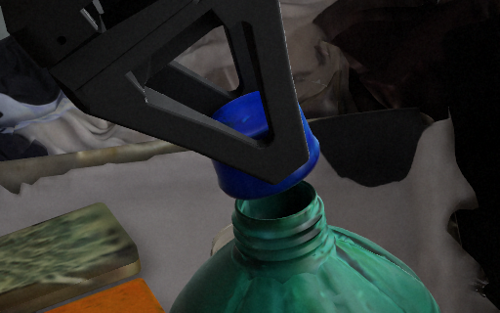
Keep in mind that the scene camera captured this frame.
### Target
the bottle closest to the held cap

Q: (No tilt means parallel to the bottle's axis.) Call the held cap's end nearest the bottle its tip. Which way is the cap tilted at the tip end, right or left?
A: Right
